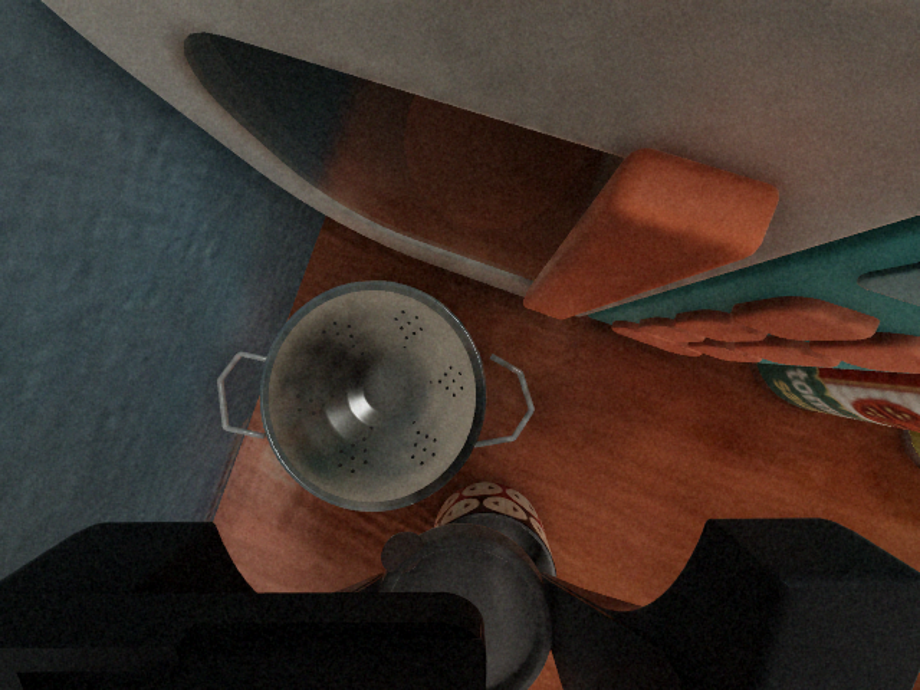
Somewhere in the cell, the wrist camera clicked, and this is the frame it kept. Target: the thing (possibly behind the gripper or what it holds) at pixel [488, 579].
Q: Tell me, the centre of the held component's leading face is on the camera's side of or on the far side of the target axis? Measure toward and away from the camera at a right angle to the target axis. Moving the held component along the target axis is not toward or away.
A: Camera's side

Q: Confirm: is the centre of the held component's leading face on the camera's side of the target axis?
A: Yes

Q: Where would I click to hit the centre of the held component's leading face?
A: (462, 605)

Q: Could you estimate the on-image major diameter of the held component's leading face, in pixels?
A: 169 px

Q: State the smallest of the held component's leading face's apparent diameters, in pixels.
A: 164 px

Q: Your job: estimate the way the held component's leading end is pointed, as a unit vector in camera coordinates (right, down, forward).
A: [0.02, -0.02, 1.00]

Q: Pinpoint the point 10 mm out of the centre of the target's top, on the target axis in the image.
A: (489, 597)

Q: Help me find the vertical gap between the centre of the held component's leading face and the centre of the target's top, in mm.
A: 22 mm

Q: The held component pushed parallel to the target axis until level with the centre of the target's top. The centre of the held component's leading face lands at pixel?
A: (466, 563)
